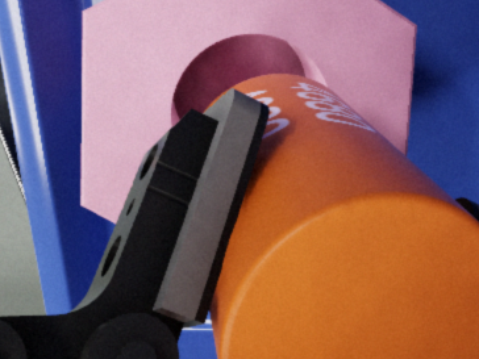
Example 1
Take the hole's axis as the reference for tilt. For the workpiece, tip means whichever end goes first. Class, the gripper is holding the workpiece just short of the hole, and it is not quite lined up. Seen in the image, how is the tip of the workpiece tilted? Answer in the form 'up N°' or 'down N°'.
up 5°
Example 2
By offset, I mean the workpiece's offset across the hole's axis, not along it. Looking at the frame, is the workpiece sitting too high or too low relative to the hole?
Too low
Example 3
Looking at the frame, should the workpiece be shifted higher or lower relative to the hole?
Higher
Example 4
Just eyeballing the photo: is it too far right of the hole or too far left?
It's too far right.
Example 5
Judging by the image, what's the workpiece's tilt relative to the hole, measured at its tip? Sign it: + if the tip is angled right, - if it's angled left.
-3°
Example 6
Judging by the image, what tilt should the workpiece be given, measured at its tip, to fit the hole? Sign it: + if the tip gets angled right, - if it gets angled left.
3°
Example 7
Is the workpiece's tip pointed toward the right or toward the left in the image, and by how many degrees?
Toward the left, 3°
